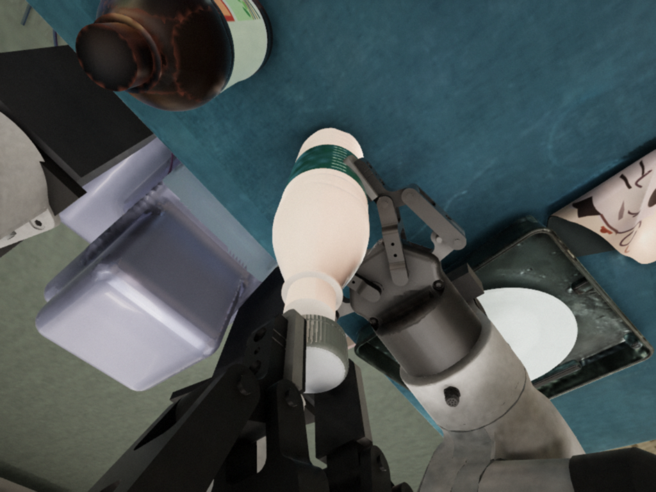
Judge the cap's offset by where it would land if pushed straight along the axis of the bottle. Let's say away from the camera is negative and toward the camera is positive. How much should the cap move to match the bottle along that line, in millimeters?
+1.6 mm

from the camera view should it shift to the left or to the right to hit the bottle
to the left

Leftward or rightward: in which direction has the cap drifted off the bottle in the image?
Rightward

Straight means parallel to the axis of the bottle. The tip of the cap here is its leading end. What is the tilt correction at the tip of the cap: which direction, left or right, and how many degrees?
Right, 3°

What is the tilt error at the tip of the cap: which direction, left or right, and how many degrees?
Left, 3°

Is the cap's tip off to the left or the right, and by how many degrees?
The left, 3°
